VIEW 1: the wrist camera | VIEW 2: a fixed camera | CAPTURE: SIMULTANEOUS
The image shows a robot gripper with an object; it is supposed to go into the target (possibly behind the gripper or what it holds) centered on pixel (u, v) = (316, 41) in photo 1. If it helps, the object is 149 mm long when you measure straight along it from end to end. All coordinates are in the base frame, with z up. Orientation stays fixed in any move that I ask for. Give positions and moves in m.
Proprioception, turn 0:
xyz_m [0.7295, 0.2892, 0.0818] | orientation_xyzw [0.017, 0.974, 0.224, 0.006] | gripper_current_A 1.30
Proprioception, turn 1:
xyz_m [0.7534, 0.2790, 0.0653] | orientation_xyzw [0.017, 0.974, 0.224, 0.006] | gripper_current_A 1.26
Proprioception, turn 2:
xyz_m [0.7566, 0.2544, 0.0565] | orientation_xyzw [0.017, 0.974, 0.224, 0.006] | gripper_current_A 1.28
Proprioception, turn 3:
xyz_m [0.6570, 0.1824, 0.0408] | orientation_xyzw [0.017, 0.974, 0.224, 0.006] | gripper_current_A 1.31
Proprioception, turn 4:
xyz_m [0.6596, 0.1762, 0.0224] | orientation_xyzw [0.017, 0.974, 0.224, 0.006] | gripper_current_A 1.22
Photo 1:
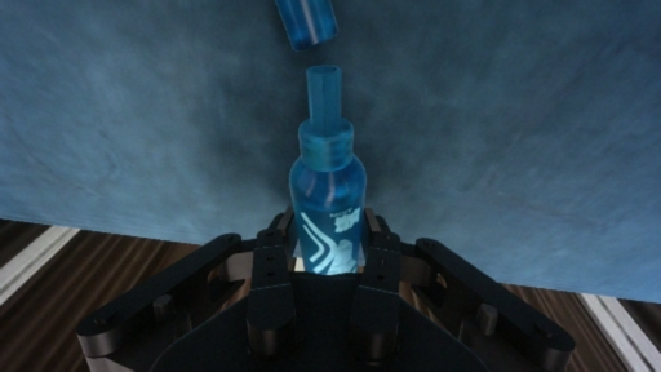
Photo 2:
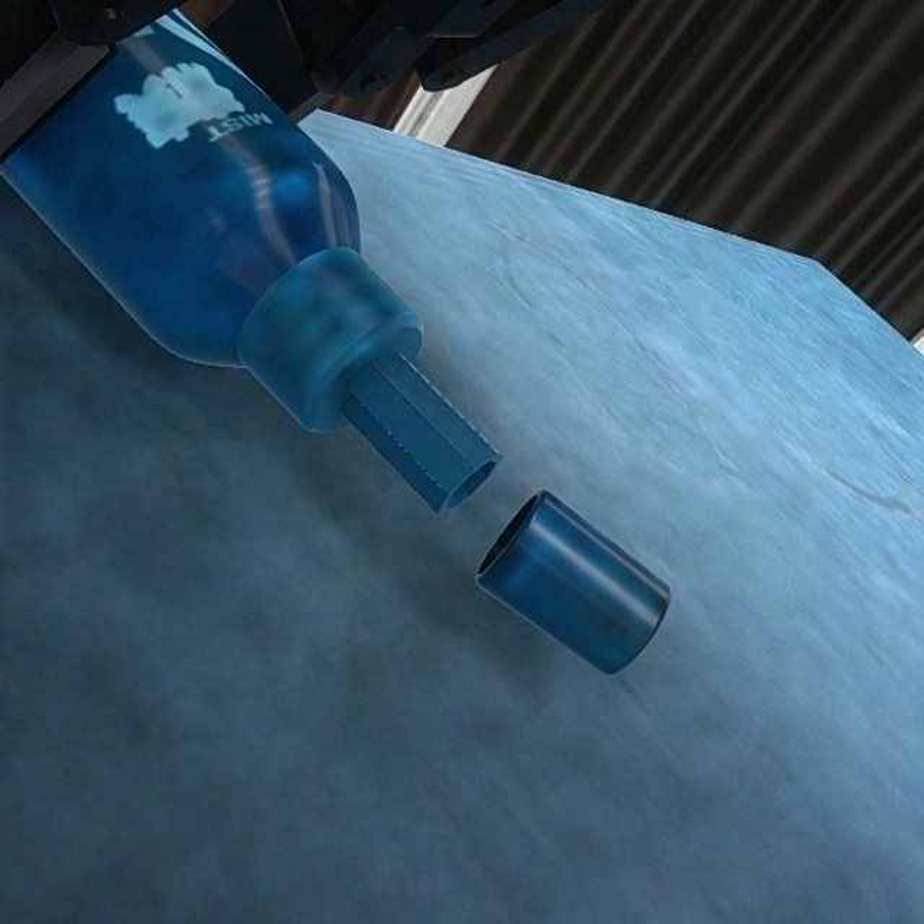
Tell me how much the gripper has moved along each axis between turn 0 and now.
[-0.0699, -0.1130, -0.0594]
